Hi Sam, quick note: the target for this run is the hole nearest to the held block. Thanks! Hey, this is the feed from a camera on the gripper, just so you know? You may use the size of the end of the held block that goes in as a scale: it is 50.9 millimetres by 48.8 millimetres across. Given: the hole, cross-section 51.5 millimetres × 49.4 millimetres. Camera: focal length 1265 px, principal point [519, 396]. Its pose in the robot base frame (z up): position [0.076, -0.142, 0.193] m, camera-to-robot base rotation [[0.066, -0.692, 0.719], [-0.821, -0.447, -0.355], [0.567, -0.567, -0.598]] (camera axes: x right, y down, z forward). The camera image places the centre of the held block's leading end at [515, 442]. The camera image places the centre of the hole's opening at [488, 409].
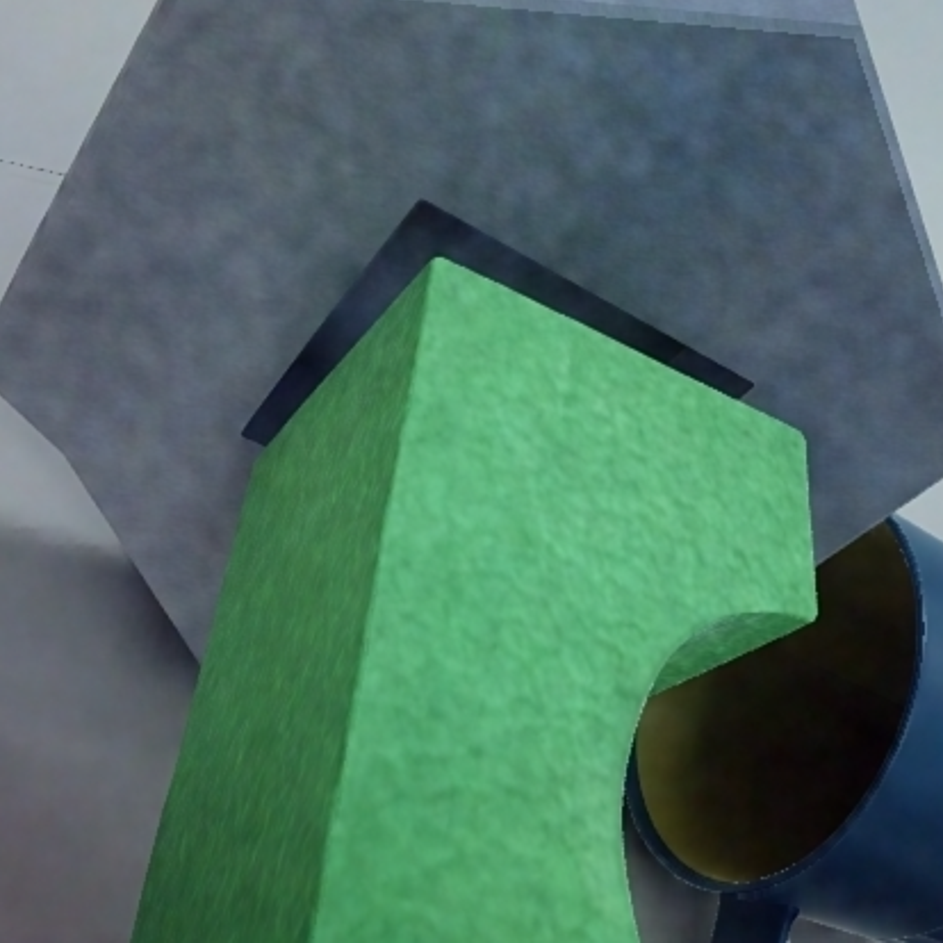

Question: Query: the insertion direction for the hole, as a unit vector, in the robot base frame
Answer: [1.00, 0.04, 0.00]
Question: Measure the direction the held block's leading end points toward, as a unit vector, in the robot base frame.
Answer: [0.98, 0.07, 0.16]
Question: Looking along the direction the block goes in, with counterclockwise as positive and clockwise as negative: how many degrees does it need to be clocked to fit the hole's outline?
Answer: -2°
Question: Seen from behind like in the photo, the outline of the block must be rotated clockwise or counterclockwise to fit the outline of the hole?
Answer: clockwise
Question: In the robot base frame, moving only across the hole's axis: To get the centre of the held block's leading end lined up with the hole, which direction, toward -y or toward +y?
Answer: -y
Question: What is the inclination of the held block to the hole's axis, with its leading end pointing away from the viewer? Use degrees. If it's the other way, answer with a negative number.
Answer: -9
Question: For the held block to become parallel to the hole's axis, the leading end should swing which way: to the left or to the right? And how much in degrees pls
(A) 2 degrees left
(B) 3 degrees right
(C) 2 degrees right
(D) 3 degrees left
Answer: D
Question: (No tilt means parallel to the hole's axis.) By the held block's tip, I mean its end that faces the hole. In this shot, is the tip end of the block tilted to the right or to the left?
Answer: It's tilted to the right.
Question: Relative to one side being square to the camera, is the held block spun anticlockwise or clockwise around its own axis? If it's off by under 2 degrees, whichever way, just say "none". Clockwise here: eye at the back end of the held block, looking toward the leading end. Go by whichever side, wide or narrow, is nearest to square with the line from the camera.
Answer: clockwise
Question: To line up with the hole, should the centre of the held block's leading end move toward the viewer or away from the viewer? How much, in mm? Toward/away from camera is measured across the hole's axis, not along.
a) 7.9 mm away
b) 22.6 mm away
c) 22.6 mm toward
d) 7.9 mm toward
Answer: a
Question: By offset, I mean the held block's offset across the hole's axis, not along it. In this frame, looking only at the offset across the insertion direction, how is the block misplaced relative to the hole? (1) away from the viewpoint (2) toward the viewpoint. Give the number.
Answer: 2
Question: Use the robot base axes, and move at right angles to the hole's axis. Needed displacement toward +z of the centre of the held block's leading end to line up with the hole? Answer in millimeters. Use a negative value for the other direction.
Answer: -8.7
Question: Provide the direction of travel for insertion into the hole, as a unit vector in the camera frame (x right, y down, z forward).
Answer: [0.03, -0.71, 0.70]
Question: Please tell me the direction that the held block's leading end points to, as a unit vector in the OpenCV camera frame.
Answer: [0.10, -0.80, 0.59]
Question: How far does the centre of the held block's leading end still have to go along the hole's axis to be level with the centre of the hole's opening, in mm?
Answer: 13.0 mm
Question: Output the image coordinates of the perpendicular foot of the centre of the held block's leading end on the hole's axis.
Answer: [483, 483]
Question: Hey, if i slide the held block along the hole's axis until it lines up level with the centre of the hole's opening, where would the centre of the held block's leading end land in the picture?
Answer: [518, 368]
